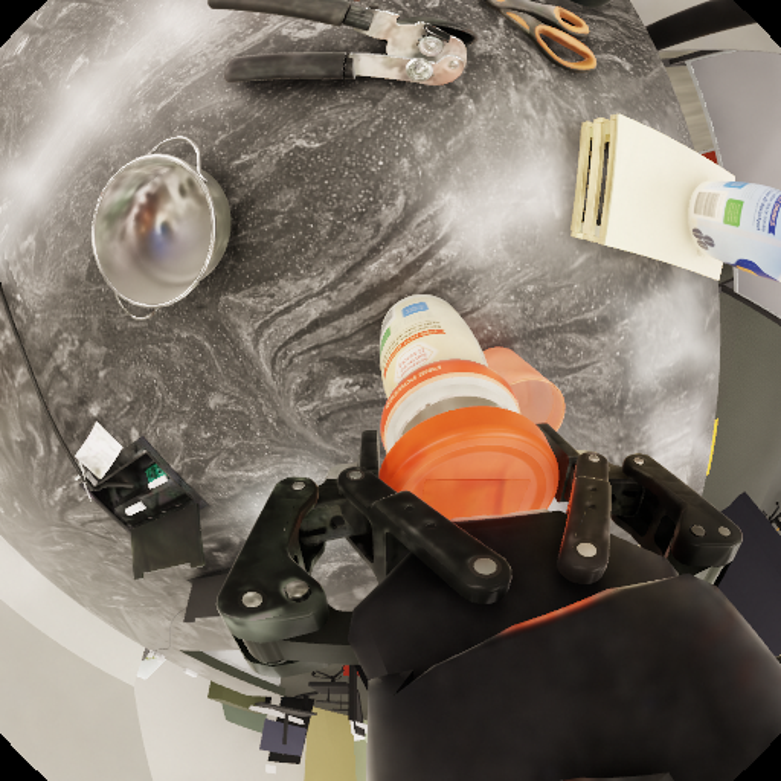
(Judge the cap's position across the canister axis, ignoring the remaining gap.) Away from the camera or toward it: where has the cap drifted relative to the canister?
Toward it
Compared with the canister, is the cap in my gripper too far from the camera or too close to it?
It's too close to the camera.
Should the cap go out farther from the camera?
Yes
